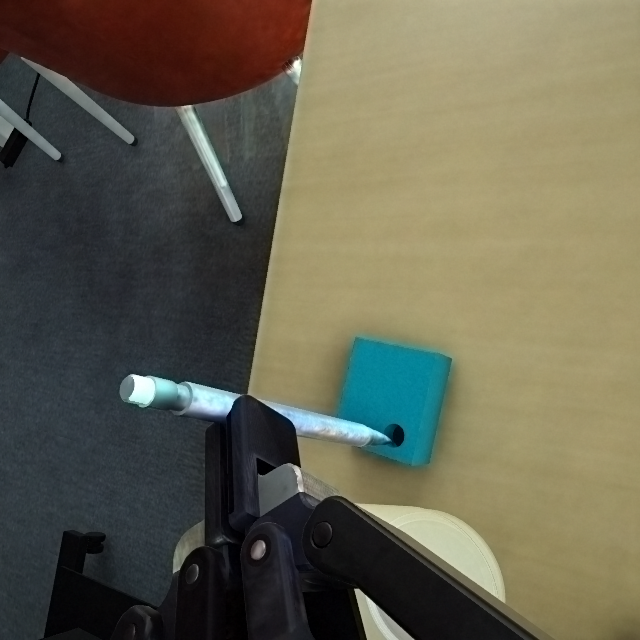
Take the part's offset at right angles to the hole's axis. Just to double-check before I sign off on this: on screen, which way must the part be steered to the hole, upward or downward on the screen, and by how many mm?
Upward, 2.8 mm
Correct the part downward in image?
No
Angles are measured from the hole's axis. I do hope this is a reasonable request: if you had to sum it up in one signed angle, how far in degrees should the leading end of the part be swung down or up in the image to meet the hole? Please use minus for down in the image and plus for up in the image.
+5°
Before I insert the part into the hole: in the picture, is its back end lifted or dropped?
Lifted
